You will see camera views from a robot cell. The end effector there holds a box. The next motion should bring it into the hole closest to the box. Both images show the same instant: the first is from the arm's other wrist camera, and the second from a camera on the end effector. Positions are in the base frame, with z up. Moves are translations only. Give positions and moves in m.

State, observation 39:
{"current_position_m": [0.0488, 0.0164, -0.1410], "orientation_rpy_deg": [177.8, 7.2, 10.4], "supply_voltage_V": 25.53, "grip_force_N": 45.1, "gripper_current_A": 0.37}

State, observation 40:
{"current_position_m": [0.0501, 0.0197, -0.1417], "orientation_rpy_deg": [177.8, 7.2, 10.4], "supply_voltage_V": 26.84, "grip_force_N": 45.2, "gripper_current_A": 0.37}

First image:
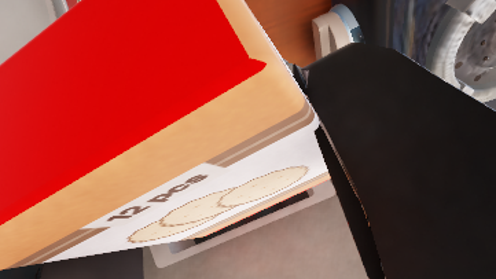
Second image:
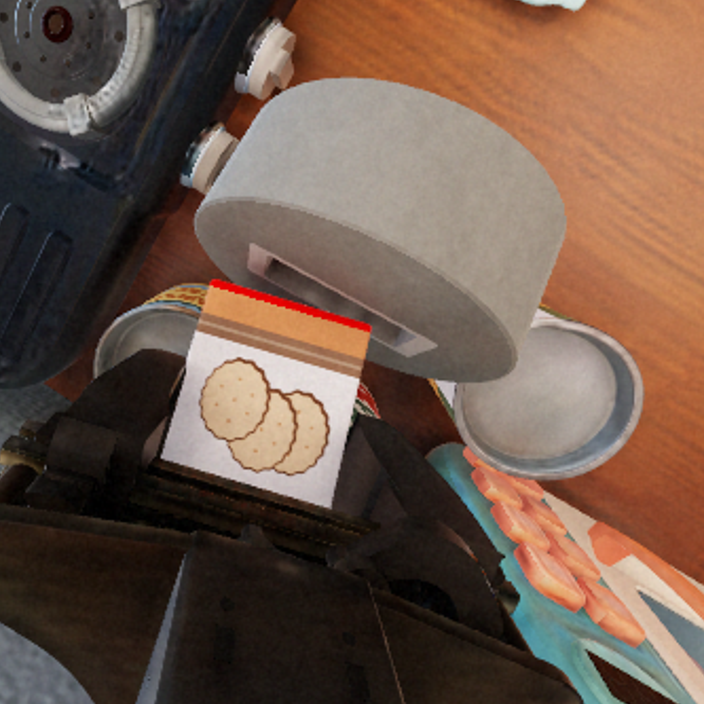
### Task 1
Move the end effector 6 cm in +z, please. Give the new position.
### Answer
[0.0501, 0.0197, -0.0817]

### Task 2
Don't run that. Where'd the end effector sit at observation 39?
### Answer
[0.0488, 0.0164, -0.1410]
